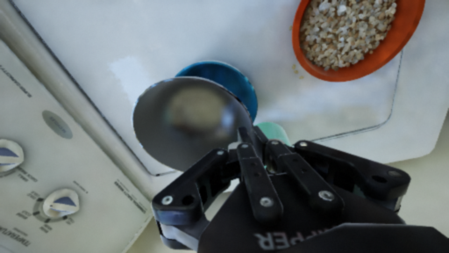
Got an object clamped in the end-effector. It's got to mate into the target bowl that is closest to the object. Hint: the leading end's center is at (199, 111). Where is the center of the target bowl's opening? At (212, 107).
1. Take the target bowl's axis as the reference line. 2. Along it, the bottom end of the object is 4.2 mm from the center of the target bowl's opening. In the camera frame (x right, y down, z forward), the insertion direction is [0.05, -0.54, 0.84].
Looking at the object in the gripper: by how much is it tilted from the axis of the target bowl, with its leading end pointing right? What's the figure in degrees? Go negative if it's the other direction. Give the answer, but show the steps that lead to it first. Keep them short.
Leading end at (199, 111)
50 mm back along its center line: (192, 135)
If it were straight, that would be at (190, 135)
The difference has a component of 1.6 px right
At about 1.03 px/mm, that's 1.6 / 1.03 = 1.6 mm
Its tail end leans asin(1.6 / 50) = 2° that way, so its leading end points left
Answer: -2
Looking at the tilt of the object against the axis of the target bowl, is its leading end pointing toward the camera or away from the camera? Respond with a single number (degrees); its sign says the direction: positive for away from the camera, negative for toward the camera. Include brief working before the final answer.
If it were straight, the object would be seen about 30° from end-on
It's seen about 30° from end-on
Its tail end leans 30 - 30 = 0°
Answer: 0
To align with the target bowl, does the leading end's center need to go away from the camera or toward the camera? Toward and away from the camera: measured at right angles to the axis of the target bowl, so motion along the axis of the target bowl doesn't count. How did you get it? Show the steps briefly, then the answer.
Leading end at (199, 111), target bowl at (212, 107)
Gap along the axis ≈ 4.2 mm
Pushed straight in, it lands at (199, 109)
Its miss has a component of 5.5 px away from the camera
Scale that way ≈ 0.71 px/mm
Offset = 5.5 / 0.71 = 7.7 mm
Answer: Toward
